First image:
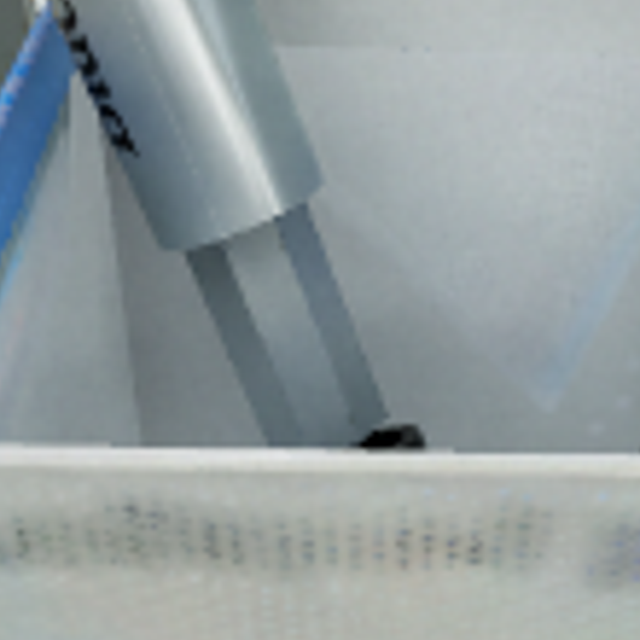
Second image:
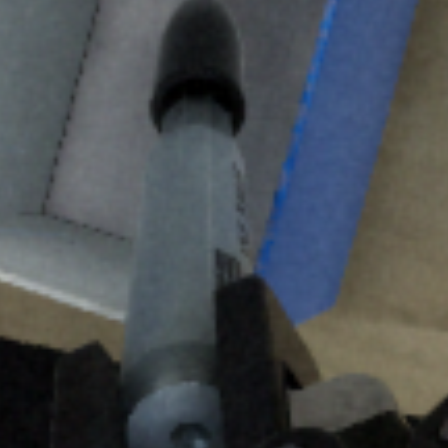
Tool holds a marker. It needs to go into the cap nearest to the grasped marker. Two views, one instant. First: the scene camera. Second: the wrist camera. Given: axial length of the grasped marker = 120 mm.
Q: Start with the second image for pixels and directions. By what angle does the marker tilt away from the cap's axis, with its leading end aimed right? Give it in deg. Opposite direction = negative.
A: -1
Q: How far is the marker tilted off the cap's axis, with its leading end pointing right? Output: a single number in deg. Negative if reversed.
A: -1
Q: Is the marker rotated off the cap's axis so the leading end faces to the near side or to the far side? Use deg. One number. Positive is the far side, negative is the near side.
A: 11
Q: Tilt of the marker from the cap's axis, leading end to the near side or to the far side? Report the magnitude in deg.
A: far side, 11°
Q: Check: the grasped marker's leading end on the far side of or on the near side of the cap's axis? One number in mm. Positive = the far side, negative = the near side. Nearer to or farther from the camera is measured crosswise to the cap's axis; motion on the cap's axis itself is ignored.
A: 3
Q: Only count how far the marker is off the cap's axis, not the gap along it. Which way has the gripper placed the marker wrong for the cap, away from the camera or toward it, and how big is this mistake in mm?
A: Away from the camera, 3 mm.
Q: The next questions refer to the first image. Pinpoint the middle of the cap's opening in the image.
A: (337, 458)
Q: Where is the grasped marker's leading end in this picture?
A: (328, 432)
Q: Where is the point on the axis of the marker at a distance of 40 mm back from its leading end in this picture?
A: (201, 126)
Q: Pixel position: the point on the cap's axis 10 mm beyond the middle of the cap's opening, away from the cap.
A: (308, 384)
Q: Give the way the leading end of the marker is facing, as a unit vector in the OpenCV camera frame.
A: [0.35, 0.85, 0.39]
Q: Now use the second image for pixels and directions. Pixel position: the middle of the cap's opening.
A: (198, 111)
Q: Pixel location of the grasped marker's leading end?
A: (197, 128)
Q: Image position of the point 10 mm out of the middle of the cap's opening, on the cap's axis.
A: (196, 134)
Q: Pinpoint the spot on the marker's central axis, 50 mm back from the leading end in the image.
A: (195, 223)
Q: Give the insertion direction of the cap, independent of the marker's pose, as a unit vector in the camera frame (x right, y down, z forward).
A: [0.06, -0.49, 0.87]
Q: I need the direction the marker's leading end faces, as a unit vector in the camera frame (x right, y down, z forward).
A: [0.03, -0.31, 0.95]
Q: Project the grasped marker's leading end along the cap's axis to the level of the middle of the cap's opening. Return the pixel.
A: (197, 121)
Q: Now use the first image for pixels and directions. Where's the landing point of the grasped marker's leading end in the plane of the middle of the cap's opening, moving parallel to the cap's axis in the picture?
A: (337, 454)
